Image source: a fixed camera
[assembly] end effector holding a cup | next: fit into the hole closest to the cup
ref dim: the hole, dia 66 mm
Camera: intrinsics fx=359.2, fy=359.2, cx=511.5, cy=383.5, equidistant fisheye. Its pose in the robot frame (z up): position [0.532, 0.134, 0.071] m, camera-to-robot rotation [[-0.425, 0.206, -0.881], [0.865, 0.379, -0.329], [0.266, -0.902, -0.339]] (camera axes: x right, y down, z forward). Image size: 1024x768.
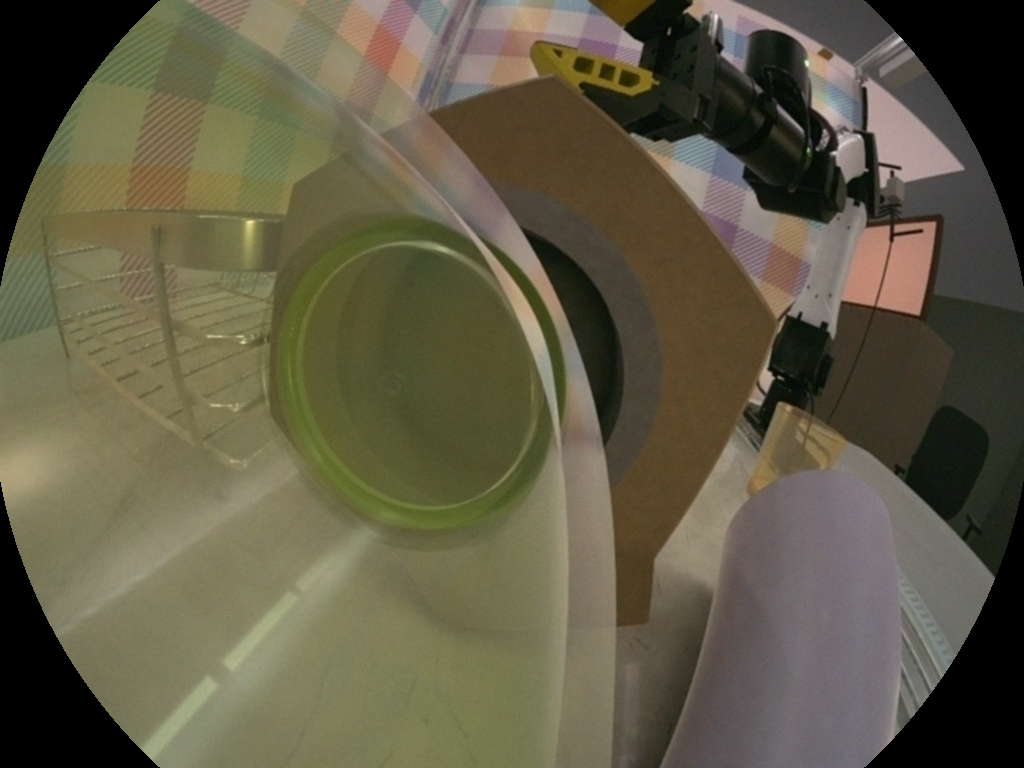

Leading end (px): (403, 382)
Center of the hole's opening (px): (461, 379)
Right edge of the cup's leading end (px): (566, 393)
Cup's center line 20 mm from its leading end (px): (334, 416)
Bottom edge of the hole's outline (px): (468, 508)
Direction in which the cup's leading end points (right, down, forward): [0.21, -0.23, 0.95]
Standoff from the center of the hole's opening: 12.4 mm
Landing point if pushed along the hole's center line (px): (431, 366)
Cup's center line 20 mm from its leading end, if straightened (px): (335, 425)
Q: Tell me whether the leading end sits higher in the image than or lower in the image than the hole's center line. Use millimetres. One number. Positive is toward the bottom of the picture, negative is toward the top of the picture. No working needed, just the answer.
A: -2.5
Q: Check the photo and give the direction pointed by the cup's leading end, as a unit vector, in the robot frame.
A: [-0.97, -0.22, -0.06]
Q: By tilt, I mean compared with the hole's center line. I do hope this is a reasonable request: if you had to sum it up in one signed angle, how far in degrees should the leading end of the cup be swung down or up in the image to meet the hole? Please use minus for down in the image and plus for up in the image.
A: +4°
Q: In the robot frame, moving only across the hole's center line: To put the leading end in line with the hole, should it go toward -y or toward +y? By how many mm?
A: +y, 6.9 mm
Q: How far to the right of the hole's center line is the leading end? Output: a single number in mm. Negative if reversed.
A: -6.7
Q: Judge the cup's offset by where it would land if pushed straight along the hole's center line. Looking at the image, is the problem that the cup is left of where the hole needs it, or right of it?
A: It's left of it.
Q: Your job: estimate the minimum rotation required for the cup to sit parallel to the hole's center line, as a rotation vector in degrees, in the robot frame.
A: [-1, 3, 1]
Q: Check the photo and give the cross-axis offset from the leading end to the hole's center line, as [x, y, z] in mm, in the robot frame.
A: [-1.7, 6.9, -0.6]
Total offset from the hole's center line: 7.2 mm
